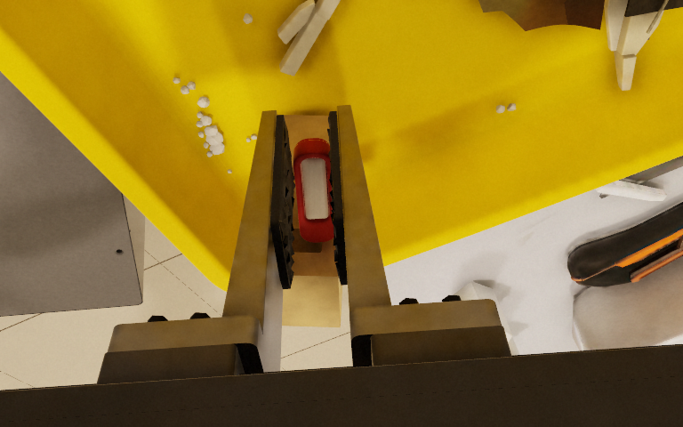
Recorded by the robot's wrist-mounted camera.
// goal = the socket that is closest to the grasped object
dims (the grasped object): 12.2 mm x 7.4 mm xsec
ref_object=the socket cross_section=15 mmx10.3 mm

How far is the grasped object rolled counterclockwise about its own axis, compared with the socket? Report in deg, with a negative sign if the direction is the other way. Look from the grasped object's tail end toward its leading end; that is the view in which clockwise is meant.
6.5
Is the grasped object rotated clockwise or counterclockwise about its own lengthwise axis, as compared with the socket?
counterclockwise
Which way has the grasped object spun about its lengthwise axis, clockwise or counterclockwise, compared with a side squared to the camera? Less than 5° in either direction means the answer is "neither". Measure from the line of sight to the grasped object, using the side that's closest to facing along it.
neither
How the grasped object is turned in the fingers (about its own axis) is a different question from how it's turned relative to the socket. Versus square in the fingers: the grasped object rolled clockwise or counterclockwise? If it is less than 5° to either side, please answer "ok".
ok
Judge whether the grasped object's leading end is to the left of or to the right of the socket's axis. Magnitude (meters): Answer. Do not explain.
right, 0.0064 m
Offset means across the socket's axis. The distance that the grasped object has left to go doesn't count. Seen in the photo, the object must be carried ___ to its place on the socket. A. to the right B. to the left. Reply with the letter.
B
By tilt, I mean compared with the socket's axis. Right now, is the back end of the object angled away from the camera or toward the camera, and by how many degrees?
Away from the camera, 3.3 degrees
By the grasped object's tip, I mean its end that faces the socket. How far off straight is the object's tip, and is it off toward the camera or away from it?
3.3°, toward the camera
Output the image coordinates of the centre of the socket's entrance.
[300, 240]
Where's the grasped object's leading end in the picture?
[318, 235]
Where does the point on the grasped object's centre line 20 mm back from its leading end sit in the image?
[315, 191]
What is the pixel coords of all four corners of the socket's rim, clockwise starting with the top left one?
[279, 228], [323, 229], [321, 252], [276, 251]
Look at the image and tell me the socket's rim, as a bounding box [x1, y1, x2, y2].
[276, 228, 323, 252]
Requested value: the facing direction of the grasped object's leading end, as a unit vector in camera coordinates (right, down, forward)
[0.03, 0.70, 0.71]
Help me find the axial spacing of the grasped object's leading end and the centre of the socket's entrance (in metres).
0.0024 m
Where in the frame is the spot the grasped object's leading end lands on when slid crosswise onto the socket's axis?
[299, 235]
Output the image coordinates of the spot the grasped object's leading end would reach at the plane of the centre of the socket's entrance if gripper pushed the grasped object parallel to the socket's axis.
[319, 239]
